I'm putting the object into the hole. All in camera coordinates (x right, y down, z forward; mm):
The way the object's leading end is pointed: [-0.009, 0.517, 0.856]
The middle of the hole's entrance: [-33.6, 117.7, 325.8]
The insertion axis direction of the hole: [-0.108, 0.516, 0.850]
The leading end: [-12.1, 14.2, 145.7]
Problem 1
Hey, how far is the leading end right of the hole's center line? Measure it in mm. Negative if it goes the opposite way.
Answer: -0.9

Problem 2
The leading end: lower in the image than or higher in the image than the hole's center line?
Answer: lower

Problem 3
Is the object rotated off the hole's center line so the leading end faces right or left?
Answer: right
